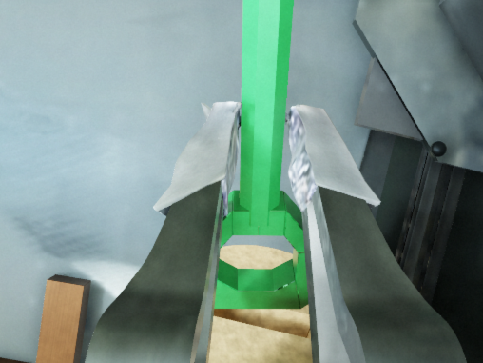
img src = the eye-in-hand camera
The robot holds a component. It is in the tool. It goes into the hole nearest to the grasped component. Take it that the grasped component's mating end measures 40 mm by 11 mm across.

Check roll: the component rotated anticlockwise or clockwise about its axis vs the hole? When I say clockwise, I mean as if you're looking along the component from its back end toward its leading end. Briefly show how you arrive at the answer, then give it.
Across its leading end, its midline runs from (205, 297) to (303, 297)
Matched to the hole, that would run from (206, 291) to (303, 303)
So it's rolled about 9° anticlockwise
=> anticlockwise
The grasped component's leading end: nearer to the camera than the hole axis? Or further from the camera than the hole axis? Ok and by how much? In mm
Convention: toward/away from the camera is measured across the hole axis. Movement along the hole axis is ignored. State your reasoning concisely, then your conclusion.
Leading end at (254, 297), hole at (263, 315)
Gap along the axis ≈ 18.2 mm
Pushed straight in, it lands at (245, 330)
Its miss has a component of 19.6 px nearer to the camera
Scale that way ≈ 2.04 px/mm
Offset = 19.6 / 2.04 = 9.6 mm
=> 9.6 mm nearer
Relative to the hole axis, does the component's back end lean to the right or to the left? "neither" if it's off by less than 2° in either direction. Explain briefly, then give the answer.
Leading end at (254, 297)
50 mm back along its center line: (259, 180)
If it were straight, that would be at (284, 184)
The difference has a component of 25.0 px to the left
At about 3.33 px/mm, that's 25.0 / 3.33 = 7.5 mm
Its back end leans asin(7.5 / 50) = 9° that way, so its leading end points to the right
=> left
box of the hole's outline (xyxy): [210, 292, 314, 339]
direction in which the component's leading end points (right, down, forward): [-0.02, 0.83, 0.55]
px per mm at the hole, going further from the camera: 2.0
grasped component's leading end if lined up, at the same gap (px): (273, 283)
